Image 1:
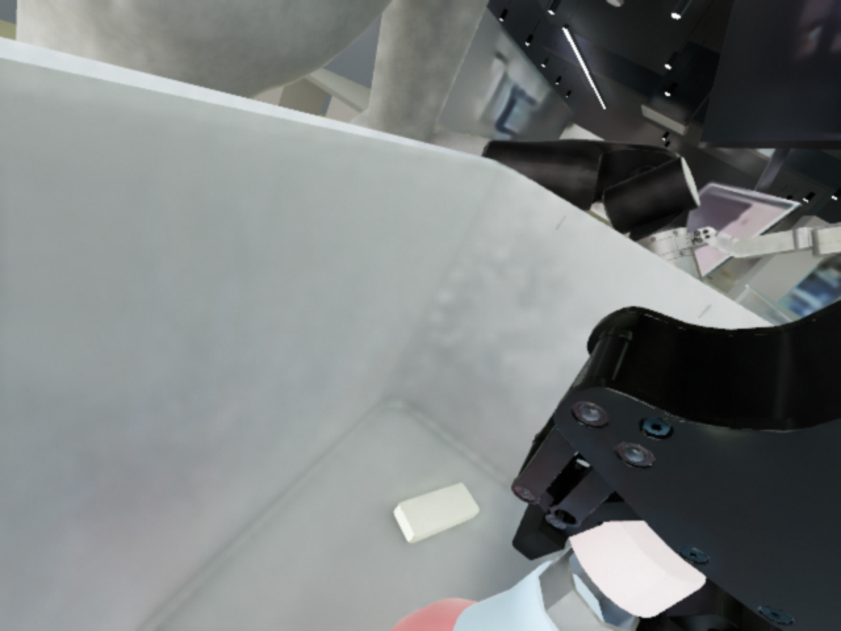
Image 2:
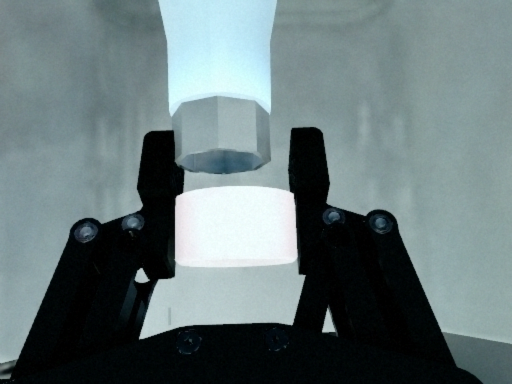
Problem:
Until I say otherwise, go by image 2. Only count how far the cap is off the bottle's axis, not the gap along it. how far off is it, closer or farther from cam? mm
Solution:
farther, 1.9 mm
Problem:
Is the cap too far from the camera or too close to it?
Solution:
Too far from the camera, by 1.9 mm.
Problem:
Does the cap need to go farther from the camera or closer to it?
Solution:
Closer to the camera, by 1.9 mm.
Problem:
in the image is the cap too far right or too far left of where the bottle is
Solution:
too far right
